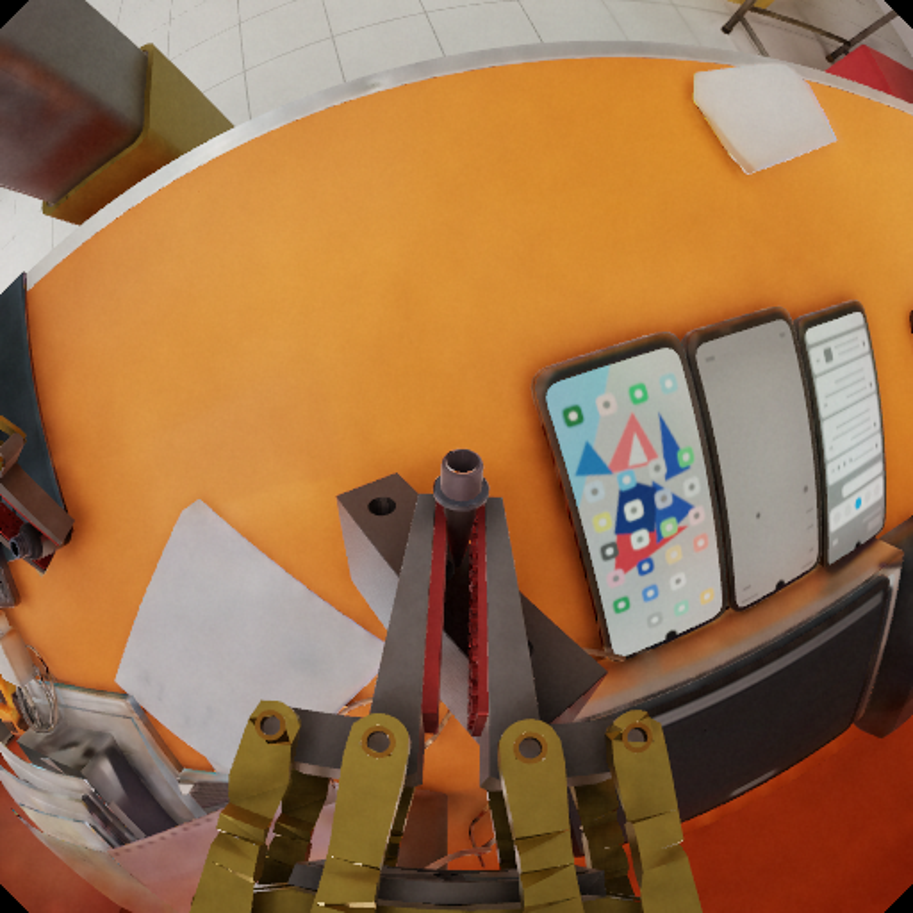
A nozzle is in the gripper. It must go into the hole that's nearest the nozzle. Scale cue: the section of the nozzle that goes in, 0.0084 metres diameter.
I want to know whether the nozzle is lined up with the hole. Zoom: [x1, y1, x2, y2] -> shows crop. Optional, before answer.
[370, 450, 550, 630]
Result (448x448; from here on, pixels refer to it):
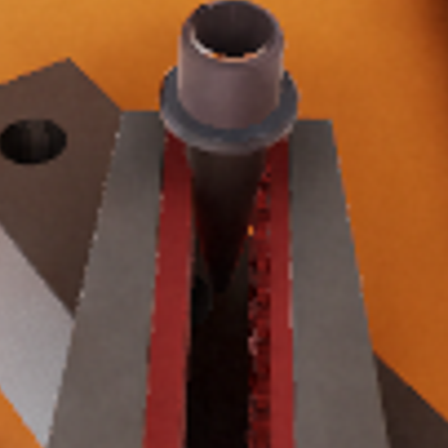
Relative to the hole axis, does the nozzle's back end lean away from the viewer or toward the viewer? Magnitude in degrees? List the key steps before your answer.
If it were straight, the nozzle would be seen about 41° from end-on
It's seen about 34° from end-on
Its back end leans 41 - 34 = 7° toward the viewer, so its leading end points away from the viewer
Answer: toward, 7°
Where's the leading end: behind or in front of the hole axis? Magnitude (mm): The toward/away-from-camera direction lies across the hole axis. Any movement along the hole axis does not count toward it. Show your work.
Leading end at (219, 285), hole at (172, 299)
Gap along the axis ≈ 2.5 mm
Pushed straight in, it lands at (218, 298)
Its miss has a component of 2.4 px away from the viewer
Scale that way ≈ 6.22 px/mm
Offset = 2.4 / 6.22 = 0.4 mm
Answer: behind, 0.4 mm
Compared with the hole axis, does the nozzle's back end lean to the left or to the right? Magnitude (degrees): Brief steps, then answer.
Leading end at (219, 285)
30 mm back along its center line: (228, 116)
If it were straight, that would be at (232, 92)
The difference has a component of 3.9 px to the left
At about 9.95 px/mm, that's 3.9 / 9.95 = 0.4 mm
Its back end leans asin(0.4 / 30) = 1° that way, so its leading end points to the right
Answer: left, 1°
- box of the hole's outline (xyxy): [131, 268, 214, 331]
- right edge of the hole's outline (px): (214, 301)
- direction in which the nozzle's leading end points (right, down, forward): [-0.03, 0.74, 0.67]
